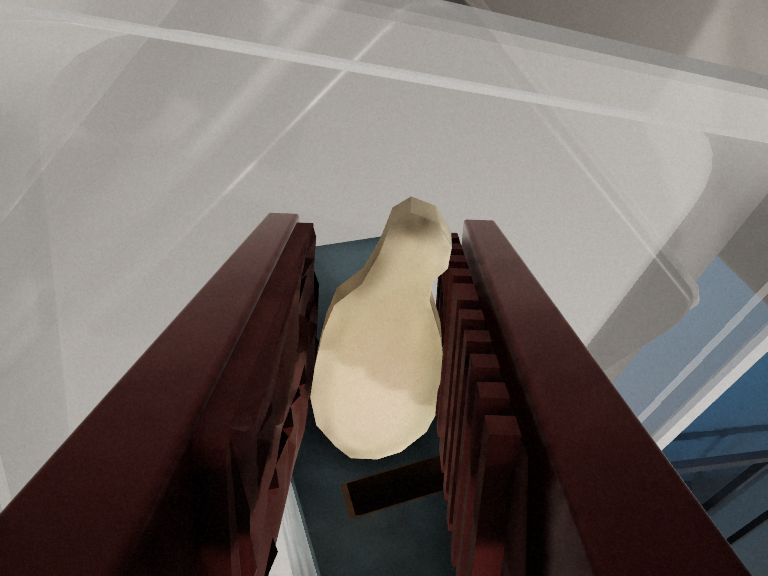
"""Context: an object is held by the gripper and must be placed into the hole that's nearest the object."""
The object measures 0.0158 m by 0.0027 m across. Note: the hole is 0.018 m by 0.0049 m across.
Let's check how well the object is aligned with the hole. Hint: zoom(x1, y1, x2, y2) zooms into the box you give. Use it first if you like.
zoom(220, 90, 660, 530)
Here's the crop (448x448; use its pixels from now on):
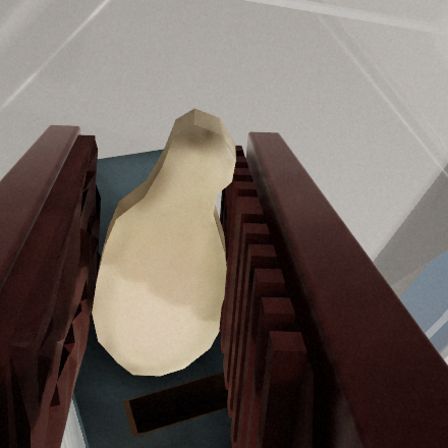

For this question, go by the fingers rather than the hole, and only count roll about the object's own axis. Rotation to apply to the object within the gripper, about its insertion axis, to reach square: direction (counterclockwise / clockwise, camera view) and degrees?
clockwise, 5°

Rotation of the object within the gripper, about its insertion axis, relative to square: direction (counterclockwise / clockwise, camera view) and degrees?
counterclockwise, 5°

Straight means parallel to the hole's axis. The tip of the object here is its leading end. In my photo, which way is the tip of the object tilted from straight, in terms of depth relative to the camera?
Toward the camera

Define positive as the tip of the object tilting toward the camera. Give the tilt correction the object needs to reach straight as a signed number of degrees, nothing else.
-13

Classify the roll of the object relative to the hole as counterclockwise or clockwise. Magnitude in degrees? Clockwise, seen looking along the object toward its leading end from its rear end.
clockwise, 18°
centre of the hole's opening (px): (196, 398)
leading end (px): (150, 368)
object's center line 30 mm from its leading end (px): (191, 160)
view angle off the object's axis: 43°
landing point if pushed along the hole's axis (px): (145, 392)
